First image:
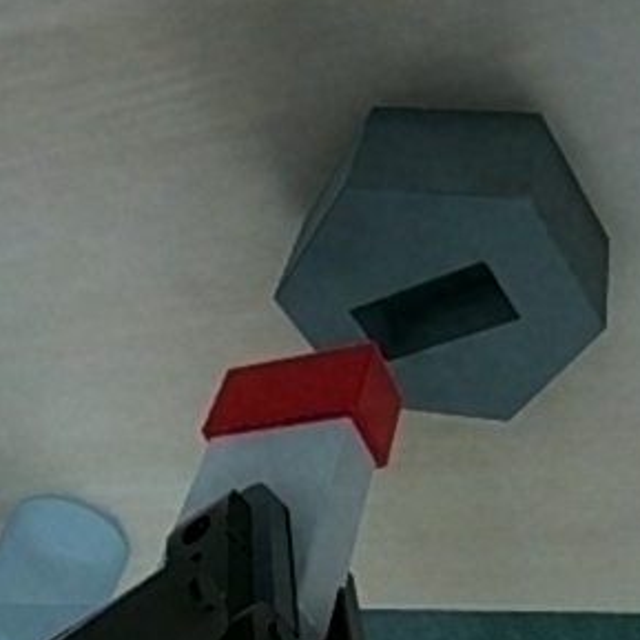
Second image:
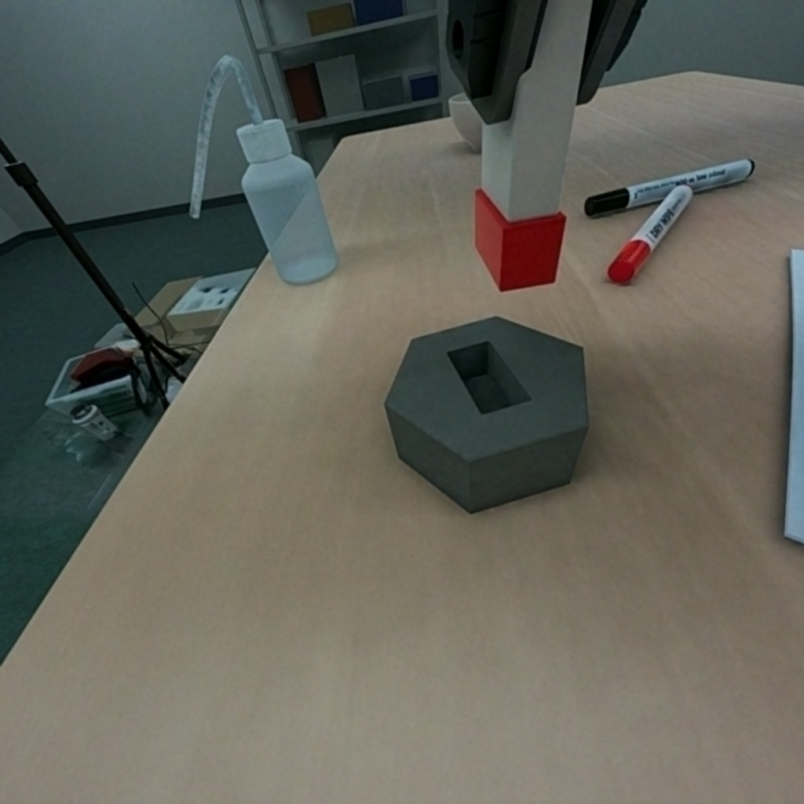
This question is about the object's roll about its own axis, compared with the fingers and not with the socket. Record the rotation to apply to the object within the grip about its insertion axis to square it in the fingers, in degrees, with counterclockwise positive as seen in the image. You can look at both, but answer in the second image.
+13°

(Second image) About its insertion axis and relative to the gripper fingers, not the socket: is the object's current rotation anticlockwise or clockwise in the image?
clockwise

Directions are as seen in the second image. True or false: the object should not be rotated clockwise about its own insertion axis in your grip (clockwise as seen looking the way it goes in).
True

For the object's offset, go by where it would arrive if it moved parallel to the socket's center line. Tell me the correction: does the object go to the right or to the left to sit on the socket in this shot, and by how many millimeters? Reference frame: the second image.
To the left, 8 millimeters

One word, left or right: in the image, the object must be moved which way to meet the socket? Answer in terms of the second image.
left

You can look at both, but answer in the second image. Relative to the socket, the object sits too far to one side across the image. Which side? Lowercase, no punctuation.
right

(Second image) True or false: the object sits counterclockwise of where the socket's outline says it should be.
False.

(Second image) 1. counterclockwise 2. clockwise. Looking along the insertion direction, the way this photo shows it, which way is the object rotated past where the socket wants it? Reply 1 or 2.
2

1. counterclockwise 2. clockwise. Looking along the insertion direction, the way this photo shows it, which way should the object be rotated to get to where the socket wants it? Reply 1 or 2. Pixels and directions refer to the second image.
1

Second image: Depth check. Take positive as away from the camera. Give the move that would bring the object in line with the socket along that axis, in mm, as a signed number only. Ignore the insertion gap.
-22

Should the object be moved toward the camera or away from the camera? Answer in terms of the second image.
toward the camera
